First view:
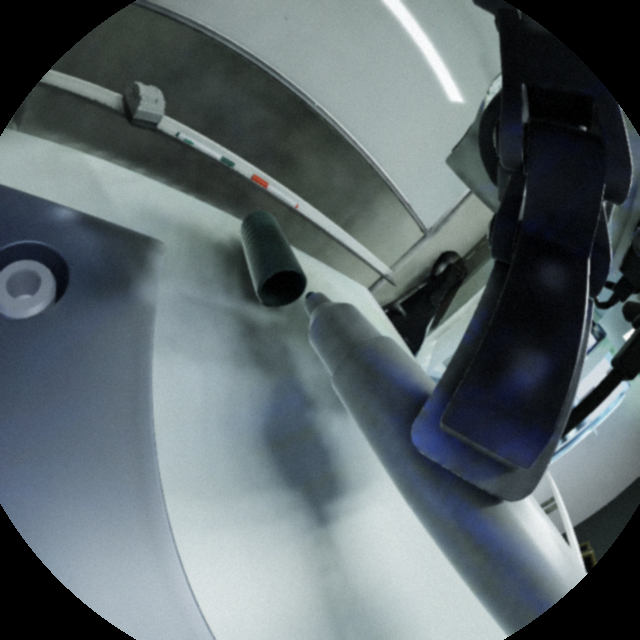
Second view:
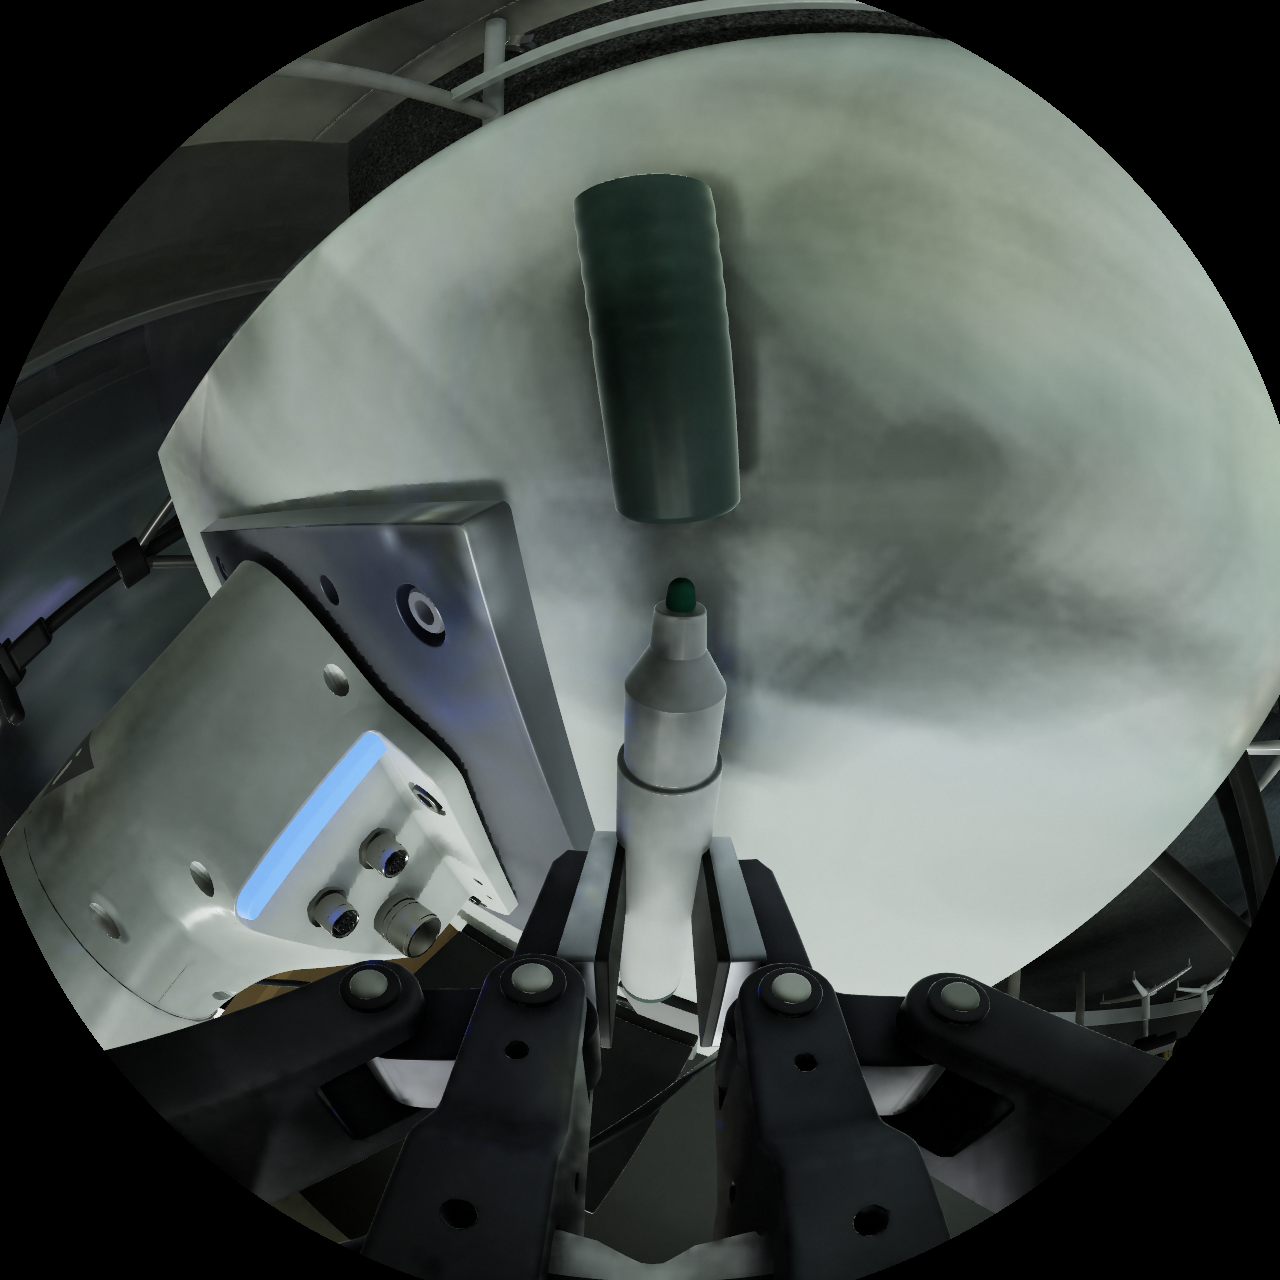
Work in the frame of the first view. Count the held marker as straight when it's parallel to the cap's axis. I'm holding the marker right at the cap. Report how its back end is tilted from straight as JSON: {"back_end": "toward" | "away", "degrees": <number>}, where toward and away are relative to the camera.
{"back_end": "toward", "degrees": 9}
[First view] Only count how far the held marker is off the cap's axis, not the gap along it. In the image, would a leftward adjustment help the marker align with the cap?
Yes
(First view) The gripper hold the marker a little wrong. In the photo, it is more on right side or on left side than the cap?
Right side
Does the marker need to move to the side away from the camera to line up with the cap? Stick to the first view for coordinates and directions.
Yes
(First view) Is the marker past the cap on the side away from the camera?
No
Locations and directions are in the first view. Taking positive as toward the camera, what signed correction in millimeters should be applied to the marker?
-1 mm
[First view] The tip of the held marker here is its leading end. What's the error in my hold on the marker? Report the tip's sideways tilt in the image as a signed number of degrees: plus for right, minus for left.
-7°
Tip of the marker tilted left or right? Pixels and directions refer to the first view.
Left
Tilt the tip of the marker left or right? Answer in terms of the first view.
Right
